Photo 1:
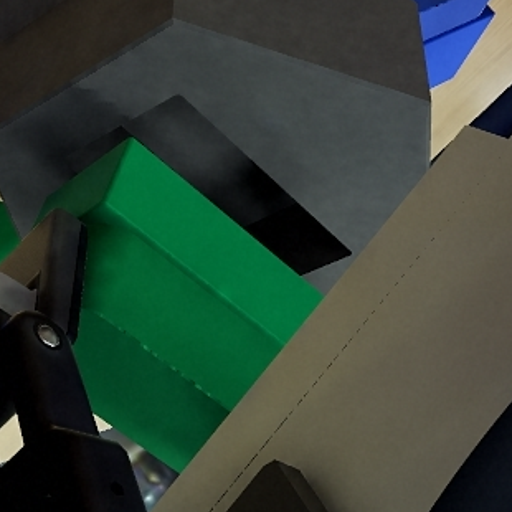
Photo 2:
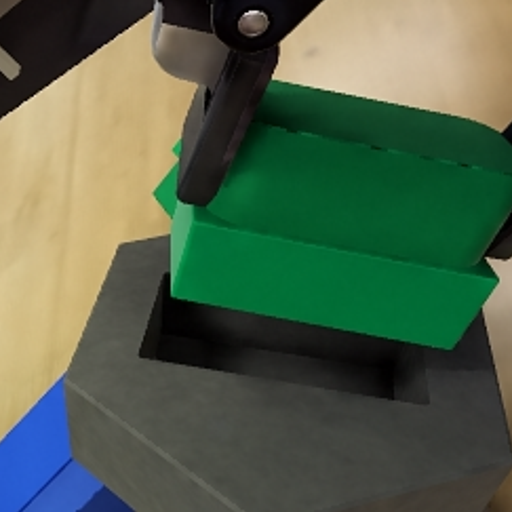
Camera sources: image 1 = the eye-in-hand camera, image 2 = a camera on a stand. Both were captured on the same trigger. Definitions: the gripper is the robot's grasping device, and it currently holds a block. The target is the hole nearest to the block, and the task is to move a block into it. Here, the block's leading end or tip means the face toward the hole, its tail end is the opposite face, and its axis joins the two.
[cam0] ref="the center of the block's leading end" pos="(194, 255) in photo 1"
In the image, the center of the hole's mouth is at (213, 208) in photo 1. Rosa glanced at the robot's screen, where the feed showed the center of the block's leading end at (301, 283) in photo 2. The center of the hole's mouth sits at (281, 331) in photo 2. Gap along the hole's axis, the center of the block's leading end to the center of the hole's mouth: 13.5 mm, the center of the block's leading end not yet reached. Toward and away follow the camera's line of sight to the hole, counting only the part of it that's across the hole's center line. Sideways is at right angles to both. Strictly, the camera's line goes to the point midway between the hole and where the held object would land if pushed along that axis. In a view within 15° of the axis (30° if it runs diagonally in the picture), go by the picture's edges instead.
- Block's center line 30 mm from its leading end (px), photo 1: (158, 364)
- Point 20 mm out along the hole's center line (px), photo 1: (210, 279)
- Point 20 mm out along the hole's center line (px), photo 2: (295, 267)
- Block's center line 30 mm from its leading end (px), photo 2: (355, 166)
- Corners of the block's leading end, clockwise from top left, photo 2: (170, 224), (413, 271), (453, 351), (170, 297)
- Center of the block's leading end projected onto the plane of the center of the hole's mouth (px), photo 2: (292, 325)
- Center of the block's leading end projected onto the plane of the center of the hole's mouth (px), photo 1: (197, 208)
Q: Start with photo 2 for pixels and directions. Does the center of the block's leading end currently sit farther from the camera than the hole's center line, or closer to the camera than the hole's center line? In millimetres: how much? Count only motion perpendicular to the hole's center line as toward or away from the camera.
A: Farther, 3.0 mm
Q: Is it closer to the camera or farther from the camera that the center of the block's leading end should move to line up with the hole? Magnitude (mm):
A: Closer, 3.0 mm
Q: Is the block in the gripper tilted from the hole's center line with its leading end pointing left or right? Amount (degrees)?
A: Left, 10°
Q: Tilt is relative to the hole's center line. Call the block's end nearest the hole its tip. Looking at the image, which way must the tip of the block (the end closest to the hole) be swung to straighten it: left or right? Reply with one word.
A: right
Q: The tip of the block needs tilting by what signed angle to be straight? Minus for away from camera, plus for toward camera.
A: -7°
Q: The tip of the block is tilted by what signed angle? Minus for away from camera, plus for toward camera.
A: +7°
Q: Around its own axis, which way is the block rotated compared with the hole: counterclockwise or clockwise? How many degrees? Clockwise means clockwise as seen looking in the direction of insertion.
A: Counterclockwise, 10°
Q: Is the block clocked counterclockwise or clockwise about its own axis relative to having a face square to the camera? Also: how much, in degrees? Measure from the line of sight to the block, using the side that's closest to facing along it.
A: Counterclockwise, 21°
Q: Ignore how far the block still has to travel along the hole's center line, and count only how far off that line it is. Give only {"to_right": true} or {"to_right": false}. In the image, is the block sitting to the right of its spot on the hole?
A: {"to_right": true}
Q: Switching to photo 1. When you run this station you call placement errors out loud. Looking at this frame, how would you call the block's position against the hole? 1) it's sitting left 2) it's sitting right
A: 1
